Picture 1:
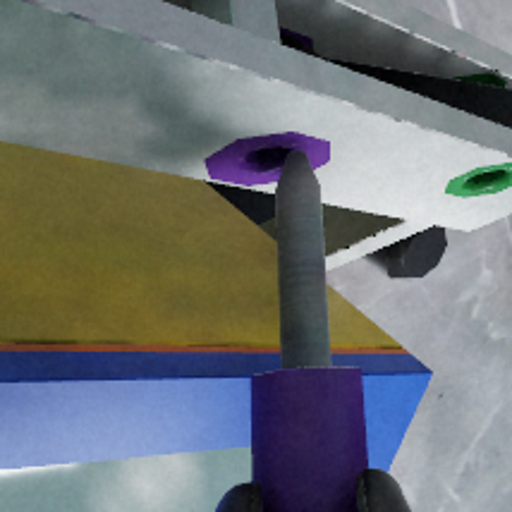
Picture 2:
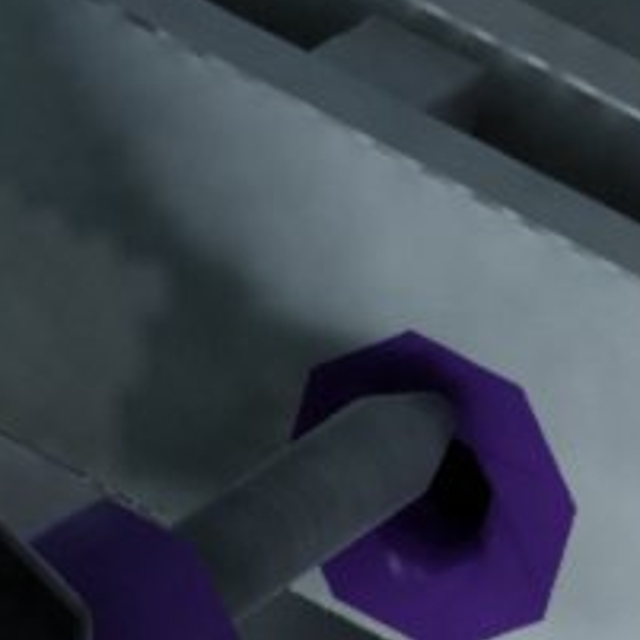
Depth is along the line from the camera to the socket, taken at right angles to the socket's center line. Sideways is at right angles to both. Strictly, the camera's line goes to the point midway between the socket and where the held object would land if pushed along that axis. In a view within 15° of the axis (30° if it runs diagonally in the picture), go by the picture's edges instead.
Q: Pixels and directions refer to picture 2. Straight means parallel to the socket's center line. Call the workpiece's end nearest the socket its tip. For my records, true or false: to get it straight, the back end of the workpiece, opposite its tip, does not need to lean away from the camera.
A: True
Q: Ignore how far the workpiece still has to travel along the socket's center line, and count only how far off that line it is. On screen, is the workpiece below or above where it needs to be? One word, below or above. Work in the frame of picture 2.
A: above
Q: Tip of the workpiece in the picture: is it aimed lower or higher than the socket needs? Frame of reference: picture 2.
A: higher
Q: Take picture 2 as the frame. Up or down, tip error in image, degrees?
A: Up 2°
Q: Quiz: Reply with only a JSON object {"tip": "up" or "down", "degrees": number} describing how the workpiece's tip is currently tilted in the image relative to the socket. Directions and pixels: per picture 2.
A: {"tip": "up", "degrees": 2}
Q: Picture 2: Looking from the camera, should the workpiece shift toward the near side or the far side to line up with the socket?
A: Far side
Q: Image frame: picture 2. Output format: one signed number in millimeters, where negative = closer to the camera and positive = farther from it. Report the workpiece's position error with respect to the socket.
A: -4.3
